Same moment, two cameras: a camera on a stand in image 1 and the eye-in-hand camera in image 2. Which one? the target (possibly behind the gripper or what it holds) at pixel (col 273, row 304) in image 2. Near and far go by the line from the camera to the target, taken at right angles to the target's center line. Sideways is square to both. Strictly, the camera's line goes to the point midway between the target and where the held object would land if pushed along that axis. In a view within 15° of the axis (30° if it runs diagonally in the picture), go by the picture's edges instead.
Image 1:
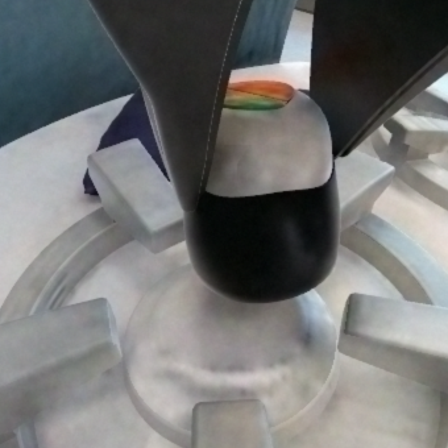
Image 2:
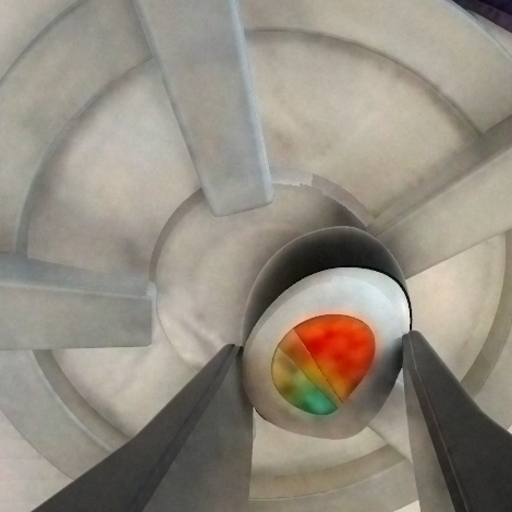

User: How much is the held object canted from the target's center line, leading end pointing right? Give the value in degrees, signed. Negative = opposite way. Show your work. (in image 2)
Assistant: Leading end at (324, 312)
20 mm back along its center line: (331, 354)
If it were straight, that would be at (335, 363)
The difference has a component of 2.8 px left
At about 6.14 px/mm, that's 2.8 / 6.14 = 0.5 mm
Its tail end leans asin(0.5 / 20) = 1° that way, so its leading end points right
Final answer: 1
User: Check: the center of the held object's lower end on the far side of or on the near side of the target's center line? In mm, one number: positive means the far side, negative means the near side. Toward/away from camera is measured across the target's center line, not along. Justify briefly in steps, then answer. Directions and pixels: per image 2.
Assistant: Image 2: leading end at (324, 312), target at (273, 304)
Image 1: leading end at (261, 245), target at (228, 318)
Let g be the gap along the axis, d the offset away from image 2's camera, and s the offset to the right in image 2
s ≈ 9.5 mm
In image 2 it looks 2.2 mm out along the axis: 0.41 g + 0.91 d - 0.06 s = 2.2
In image 1 it looks 13.7 mm out along the axis: 0.64 g - 0.68 d + 0.35 s = 13.7
Solving: g = 13.2 mm, d = -2.9 mm
Final answer: -2.9
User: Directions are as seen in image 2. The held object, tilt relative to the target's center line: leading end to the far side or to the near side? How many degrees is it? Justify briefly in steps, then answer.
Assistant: If it were straight, the held object would be seen about 26° from end-on
It's seen about 20° from end-on
Its tail end leans 26 - 20 = 6° to the near side, so its leading end points to the far side
Final answer: far side, 6 degrees
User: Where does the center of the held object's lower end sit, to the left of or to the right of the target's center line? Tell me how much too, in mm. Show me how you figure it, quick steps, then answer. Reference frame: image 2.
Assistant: Leading end at (324, 312), target at (273, 304)
Gap along the axis ≈ 13.2 mm
Pushed straight on, it lands at (317, 284)
Its miss has a component of 47.1 px right
Scale that way ≈ 4.98 px/mm
Offset = 47.1 / 4.98 = 9.5 mm
Final answer: right, 9.5 mm
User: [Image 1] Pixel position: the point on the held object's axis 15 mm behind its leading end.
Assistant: (262, 176)
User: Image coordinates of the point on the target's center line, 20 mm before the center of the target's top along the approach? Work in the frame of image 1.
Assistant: (225, 242)
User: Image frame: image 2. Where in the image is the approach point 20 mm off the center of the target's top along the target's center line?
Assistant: (277, 350)
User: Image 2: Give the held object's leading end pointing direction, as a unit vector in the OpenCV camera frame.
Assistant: [-0.03, -0.36, 0.93]
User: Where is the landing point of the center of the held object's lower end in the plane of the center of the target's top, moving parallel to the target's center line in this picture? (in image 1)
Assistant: (258, 291)
